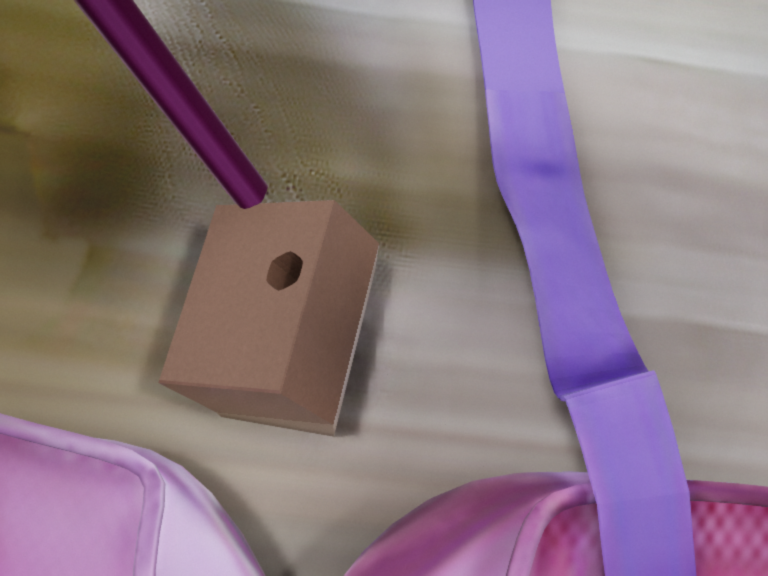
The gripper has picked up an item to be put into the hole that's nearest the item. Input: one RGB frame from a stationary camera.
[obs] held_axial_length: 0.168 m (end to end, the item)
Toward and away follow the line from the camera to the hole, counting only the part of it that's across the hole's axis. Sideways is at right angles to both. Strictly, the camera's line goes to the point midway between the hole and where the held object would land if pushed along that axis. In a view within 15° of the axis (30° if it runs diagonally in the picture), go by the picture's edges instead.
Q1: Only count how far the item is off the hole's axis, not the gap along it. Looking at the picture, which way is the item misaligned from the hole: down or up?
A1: Up

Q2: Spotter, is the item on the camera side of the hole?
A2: Yes

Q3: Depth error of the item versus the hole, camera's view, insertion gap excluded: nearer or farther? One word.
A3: nearer

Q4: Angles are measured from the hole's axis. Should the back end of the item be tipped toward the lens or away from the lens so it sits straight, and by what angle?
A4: Away from the lens, 1.6°

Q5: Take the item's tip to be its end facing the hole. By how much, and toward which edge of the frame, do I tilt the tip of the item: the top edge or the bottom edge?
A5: 9.0° toward the top edge
